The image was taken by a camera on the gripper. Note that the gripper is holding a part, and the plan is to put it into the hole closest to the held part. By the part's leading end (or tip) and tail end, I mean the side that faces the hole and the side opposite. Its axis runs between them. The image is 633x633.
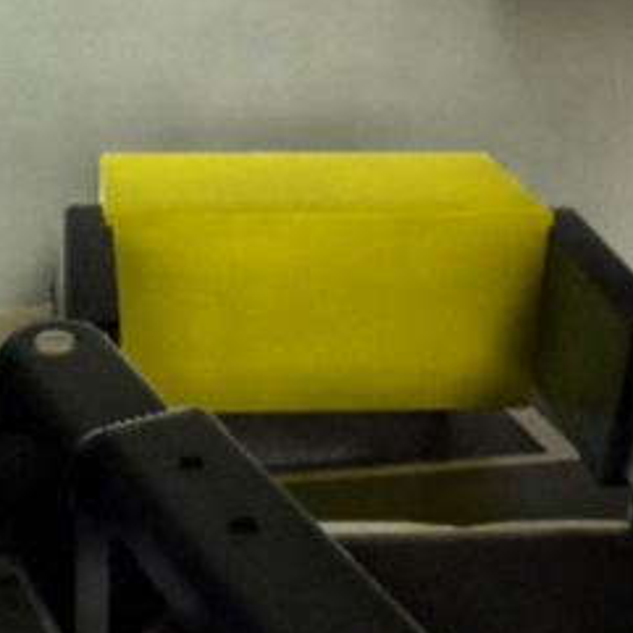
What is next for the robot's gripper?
Twist the part 6.7° counterclockwise, as seen from its tail end. Then push it straight in.
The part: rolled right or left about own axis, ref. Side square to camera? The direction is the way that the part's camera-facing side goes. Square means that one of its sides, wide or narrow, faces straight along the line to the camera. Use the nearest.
right
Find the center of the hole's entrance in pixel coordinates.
(299,415)
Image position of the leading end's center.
(300,366)
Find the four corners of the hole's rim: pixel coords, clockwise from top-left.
(76,382), (452,358), (549,452), (106,488)
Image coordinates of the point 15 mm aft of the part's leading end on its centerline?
(306,272)
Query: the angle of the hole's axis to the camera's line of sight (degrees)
63.7
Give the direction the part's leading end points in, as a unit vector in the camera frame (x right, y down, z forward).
[-0.01, 0.95, 0.32]
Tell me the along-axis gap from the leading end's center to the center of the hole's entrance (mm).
8.0
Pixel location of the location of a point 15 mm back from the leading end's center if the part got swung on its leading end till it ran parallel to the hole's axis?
(305,271)
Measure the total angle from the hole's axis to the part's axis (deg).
2.1
